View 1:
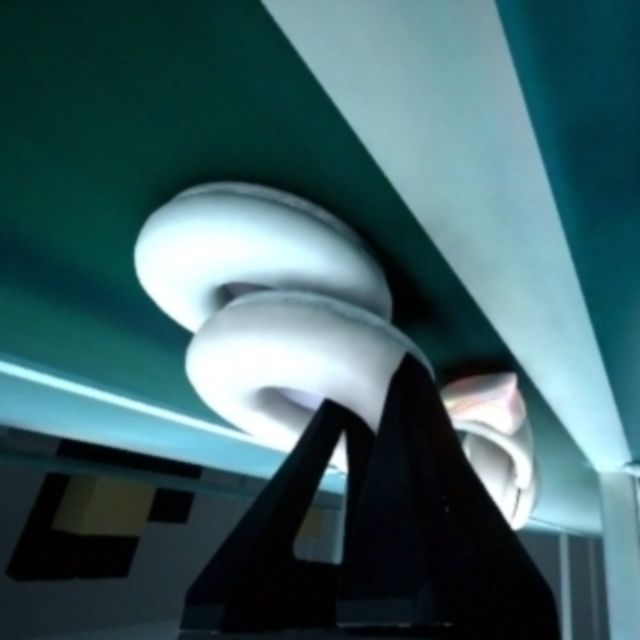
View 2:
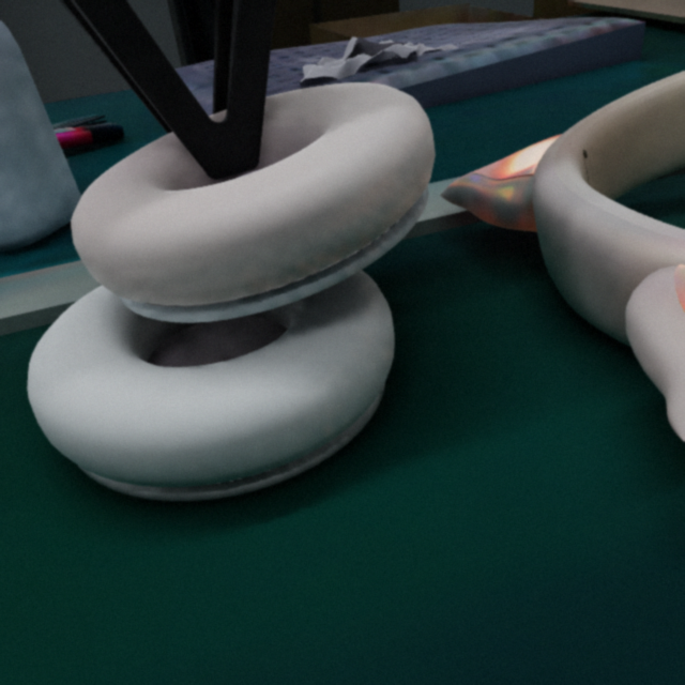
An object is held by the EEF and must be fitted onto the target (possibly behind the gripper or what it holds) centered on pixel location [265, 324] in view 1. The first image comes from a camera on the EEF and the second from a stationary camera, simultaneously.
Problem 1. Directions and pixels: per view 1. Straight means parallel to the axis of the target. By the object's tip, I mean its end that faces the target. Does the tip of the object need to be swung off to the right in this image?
No.
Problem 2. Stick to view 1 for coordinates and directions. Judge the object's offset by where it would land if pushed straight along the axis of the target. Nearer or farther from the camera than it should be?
farther
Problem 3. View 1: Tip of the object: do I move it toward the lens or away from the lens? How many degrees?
Toward the lens, 7°
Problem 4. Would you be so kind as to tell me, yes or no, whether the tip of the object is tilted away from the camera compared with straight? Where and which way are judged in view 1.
Yes
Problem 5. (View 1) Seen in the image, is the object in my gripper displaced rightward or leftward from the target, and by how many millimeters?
Rightward, 27.6 mm
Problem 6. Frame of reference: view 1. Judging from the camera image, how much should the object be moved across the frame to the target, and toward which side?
27.6 mm toward the left
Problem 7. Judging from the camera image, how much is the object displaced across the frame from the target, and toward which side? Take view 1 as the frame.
27.6 mm toward the right
